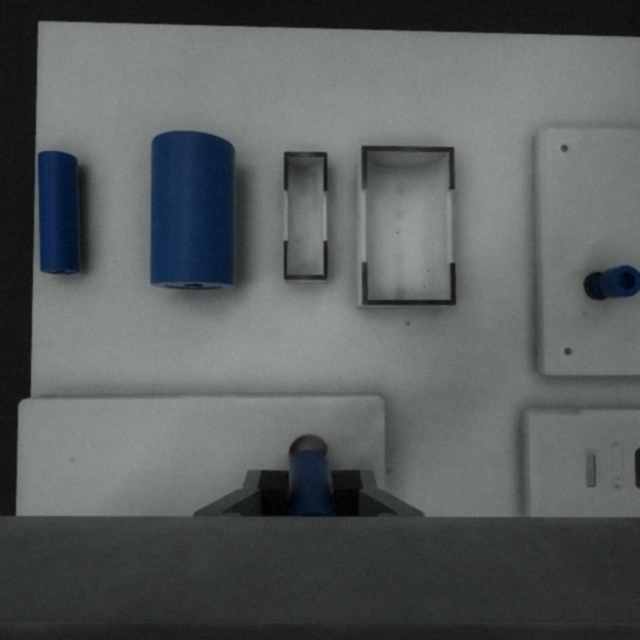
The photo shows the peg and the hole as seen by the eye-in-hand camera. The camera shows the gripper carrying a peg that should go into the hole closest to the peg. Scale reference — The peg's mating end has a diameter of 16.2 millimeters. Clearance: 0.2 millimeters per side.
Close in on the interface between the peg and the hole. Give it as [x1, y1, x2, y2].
[230, 380, 380, 530]
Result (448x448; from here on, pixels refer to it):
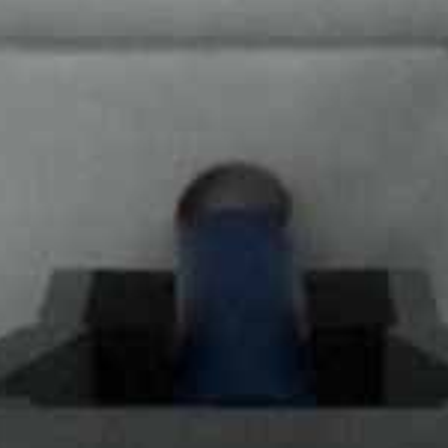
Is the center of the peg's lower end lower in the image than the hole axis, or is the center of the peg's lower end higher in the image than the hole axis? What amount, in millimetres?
4.9 mm lower
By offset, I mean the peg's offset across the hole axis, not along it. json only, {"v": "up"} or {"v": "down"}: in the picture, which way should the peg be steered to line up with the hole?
{"v": "up"}
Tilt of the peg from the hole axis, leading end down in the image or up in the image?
Up
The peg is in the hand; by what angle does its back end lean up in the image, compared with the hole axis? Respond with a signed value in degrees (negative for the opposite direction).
-9
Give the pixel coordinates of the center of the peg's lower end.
[235, 263]
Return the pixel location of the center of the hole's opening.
[236, 224]
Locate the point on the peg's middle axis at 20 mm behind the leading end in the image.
[239, 332]
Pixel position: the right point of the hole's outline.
[297, 223]
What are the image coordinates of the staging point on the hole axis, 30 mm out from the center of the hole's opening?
[241, 287]
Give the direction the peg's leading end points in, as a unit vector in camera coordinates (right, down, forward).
[-0.04, -0.12, 0.99]
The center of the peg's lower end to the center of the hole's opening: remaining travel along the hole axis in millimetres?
Hard to tell when looking along the axis: probably 0 to 9 mm. A look from the side would settle it.
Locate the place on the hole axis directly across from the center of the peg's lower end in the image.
[236, 227]
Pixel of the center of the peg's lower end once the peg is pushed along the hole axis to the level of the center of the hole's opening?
[235, 259]
